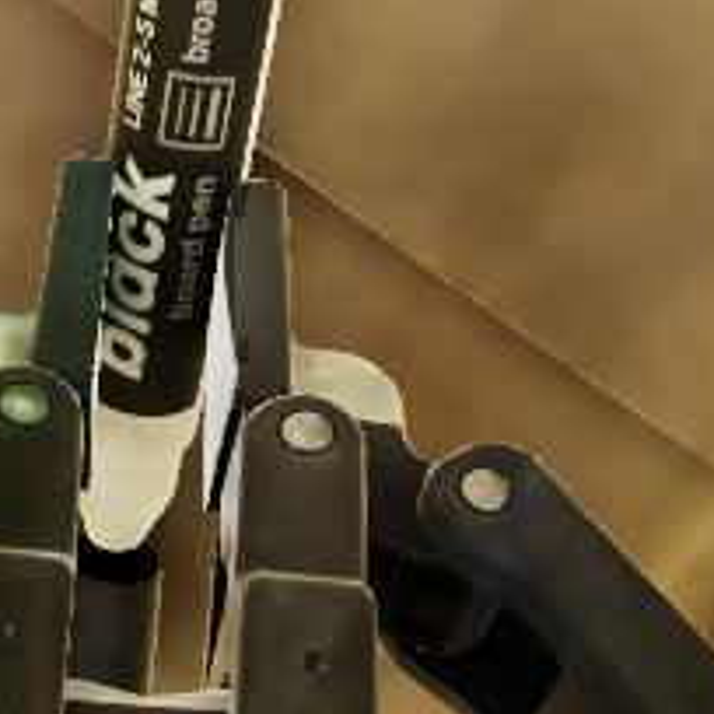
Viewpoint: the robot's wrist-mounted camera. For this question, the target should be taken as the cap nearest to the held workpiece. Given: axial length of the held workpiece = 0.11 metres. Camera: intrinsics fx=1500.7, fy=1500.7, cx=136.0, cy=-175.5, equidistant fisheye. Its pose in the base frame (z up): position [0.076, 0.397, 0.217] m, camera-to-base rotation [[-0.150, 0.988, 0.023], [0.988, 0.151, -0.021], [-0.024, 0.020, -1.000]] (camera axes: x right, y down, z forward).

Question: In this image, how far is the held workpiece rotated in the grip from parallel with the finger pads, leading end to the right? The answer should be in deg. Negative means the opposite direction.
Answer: -1
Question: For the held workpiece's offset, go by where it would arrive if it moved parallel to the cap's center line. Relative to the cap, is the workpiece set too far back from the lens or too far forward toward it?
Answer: Too far forward toward the lens, 2.0 mm.
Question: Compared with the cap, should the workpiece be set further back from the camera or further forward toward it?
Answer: Further back
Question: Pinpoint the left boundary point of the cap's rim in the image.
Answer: (60, 551)
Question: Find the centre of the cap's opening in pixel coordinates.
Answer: (110, 560)
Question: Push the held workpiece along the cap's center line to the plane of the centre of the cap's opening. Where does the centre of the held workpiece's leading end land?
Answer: (109, 566)
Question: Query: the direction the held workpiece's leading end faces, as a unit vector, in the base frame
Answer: [0.97, 0.01, -0.23]
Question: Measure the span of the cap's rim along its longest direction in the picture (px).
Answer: 101
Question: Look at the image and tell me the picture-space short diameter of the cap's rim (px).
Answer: 47
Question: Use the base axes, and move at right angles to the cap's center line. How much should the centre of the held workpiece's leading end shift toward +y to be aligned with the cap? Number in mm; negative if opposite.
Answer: 0.1
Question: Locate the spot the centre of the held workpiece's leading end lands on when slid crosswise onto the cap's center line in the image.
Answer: (116, 526)
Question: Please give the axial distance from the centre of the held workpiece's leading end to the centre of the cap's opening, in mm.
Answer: 5.8
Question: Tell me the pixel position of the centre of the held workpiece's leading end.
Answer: (114, 532)
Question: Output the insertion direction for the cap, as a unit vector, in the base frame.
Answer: [1.00, 0.00, 0.01]
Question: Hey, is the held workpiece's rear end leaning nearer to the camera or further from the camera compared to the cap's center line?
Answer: Nearer
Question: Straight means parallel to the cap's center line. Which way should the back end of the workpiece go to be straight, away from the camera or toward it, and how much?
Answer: Away from the camera, 14 degrees.
